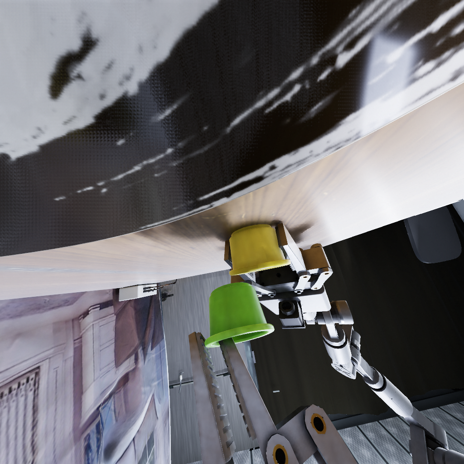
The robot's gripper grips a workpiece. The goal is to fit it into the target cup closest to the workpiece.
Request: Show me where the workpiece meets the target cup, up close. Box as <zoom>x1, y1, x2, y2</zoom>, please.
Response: <zoom>100, 200, 330, 430</zoom>
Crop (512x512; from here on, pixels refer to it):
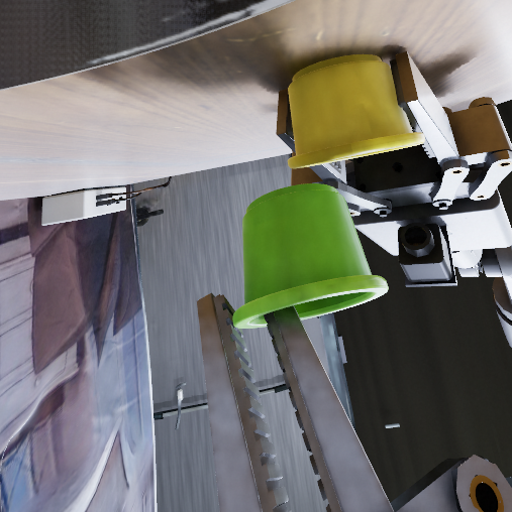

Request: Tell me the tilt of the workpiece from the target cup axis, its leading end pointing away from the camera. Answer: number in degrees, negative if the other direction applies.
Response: 24

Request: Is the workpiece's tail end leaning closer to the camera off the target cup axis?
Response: Yes

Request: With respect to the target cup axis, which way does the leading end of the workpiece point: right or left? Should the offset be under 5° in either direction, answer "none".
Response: none

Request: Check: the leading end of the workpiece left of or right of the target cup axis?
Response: Left

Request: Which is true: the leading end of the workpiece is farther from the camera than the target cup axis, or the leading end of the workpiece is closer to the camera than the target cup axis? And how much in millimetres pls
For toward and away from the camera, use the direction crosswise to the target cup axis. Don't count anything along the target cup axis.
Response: Unclear from this view: probably between 9 mm closer and 8 mm farther. A closer look or another angle would help.
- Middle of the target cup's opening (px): [355, 156]
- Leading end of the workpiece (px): [293, 204]
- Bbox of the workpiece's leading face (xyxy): [246, 183, 338, 221]
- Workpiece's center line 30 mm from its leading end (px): [310, 294]
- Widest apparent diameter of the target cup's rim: 114 px
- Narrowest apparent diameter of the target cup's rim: 1 px
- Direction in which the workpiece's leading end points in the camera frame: [-0.18, -0.74, 0.65]
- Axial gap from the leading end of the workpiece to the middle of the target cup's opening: 13 mm
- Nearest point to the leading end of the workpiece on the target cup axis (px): [363, 189]
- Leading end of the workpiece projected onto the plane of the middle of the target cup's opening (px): [287, 169]
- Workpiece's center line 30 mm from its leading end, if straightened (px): [308, 291]
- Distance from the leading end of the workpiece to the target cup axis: 28 mm
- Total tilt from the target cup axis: 24°
